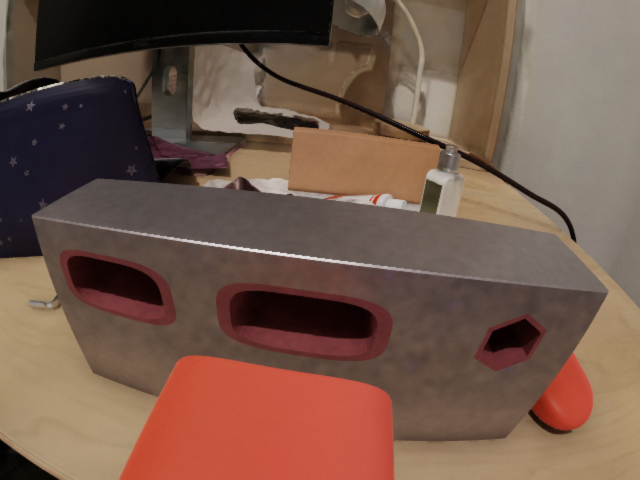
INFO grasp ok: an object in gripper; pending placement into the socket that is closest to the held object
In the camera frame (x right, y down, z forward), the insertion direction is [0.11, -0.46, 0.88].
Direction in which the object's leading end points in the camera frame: [0.10, -0.47, 0.87]
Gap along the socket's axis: 31.6 mm
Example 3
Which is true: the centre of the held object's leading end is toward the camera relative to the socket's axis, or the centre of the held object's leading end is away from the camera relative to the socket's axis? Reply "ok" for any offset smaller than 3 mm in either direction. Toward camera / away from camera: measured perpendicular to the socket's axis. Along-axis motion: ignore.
Toward
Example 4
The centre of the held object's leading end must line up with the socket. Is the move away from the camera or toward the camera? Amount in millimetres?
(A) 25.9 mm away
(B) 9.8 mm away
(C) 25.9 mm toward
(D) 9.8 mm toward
B
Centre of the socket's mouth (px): [301, 325]
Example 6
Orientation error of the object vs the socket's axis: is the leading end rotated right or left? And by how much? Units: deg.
0 degrees
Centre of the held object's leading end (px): [279, 400]
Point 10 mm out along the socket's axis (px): [295, 352]
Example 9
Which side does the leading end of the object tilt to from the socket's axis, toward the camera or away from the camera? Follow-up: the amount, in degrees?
Toward, 1 degree
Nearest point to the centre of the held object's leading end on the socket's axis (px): [278, 425]
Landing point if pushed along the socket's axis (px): [304, 298]
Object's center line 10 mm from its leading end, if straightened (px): [268, 446]
